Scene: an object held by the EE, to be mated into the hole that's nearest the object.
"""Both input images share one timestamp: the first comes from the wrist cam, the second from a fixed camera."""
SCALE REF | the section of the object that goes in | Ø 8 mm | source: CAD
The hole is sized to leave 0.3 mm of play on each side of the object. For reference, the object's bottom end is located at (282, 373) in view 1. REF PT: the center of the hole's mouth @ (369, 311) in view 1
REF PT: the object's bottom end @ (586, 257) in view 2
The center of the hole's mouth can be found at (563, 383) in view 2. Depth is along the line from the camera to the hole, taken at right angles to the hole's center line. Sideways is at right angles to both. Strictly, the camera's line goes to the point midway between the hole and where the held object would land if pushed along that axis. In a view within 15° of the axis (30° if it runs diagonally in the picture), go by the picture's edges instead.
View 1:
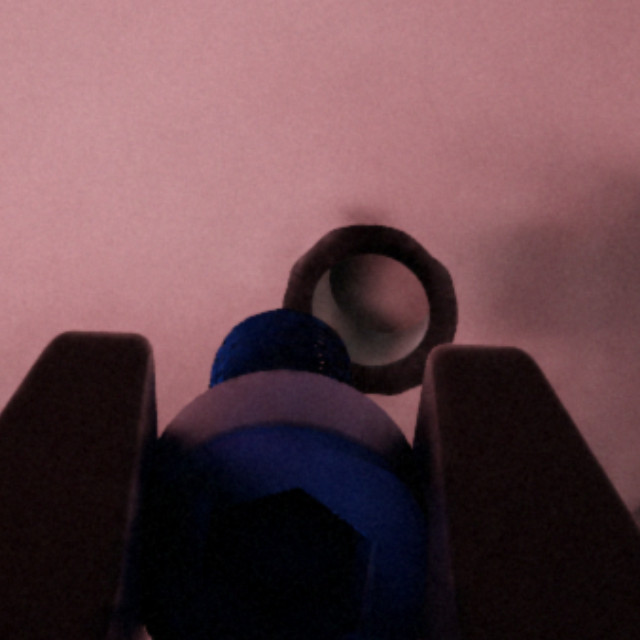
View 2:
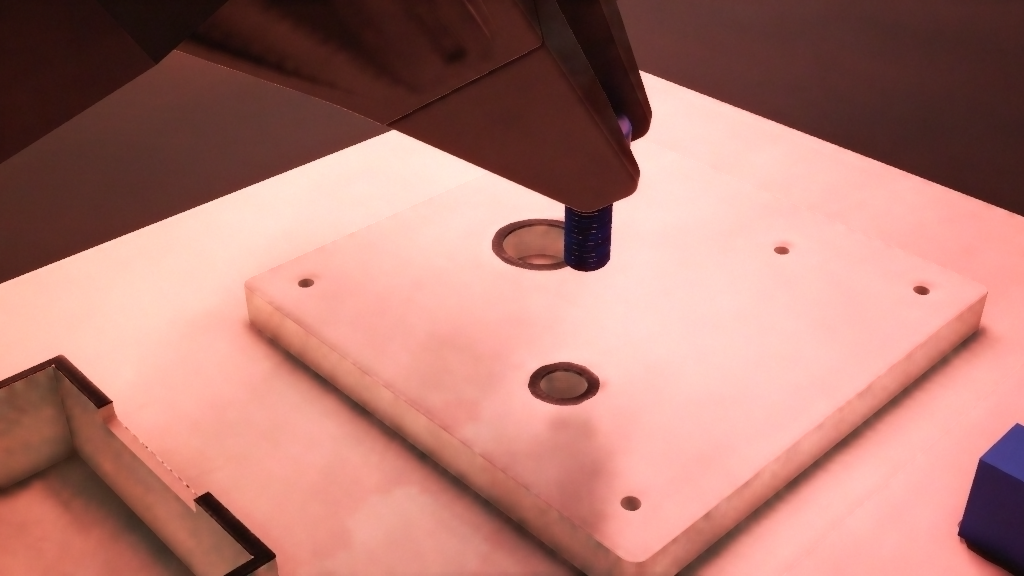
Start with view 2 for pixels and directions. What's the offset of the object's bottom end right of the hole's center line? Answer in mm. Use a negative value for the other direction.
3.4
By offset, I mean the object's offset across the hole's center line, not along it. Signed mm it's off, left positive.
-3.4 mm
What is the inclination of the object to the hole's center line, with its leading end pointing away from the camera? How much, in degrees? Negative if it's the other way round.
10
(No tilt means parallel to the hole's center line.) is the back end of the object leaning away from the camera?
no
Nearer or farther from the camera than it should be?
farther
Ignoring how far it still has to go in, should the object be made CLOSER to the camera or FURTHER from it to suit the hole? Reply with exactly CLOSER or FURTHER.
CLOSER
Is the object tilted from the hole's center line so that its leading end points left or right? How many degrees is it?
0°
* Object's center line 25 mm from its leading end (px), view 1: (282, 545)
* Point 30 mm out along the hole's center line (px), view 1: (307, 448)
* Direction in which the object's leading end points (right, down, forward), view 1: [0.05, -0.24, 0.97]
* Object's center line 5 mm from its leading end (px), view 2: (587, 235)
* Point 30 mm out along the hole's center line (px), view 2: (567, 244)
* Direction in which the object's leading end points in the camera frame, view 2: [0.02, 0.73, 0.69]
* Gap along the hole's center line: 26.4 mm
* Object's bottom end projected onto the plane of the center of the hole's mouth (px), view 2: (582, 378)
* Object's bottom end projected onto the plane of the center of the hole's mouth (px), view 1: (342, 269)
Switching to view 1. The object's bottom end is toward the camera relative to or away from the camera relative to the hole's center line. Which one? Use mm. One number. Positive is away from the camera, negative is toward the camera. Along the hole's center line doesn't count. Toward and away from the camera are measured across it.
-2.0
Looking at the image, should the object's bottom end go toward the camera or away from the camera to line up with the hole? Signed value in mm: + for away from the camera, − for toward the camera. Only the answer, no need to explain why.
2.0
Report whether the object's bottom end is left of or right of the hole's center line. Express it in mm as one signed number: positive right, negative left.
-3.2
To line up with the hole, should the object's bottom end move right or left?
Right
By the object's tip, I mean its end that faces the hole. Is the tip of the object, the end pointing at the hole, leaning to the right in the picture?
No
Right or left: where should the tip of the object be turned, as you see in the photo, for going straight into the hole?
right
